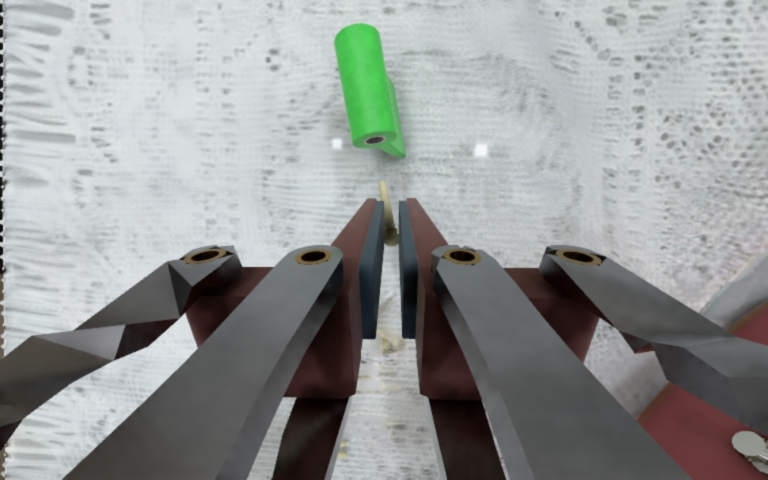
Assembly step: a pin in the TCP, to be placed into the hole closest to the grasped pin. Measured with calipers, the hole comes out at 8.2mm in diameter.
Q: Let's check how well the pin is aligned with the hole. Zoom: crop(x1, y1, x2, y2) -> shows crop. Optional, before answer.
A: crop(290, 100, 460, 270)
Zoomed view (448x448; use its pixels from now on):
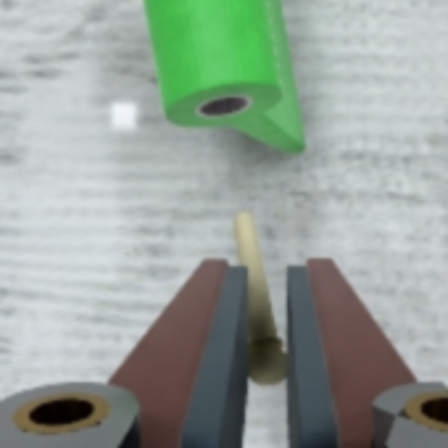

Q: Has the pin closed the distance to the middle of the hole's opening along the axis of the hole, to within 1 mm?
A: no

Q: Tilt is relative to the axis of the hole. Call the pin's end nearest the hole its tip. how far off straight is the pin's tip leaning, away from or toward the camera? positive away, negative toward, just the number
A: +13.4°

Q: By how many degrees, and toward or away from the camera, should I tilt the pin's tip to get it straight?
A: 13.4 degrees, toward the camera.

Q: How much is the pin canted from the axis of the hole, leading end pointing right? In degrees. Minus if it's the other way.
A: +0.6
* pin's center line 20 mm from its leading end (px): (261, 326)
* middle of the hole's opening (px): (223, 106)
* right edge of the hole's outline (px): (247, 102)
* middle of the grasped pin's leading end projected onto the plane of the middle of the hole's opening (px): (223, 110)
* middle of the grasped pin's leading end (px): (242, 214)
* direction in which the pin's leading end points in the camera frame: [-0.16, -0.97, 0.18]
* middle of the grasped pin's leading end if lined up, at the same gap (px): (242, 212)
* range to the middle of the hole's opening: 12.3 cm
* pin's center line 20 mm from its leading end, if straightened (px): (263, 329)
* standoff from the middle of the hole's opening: 17.9 mm
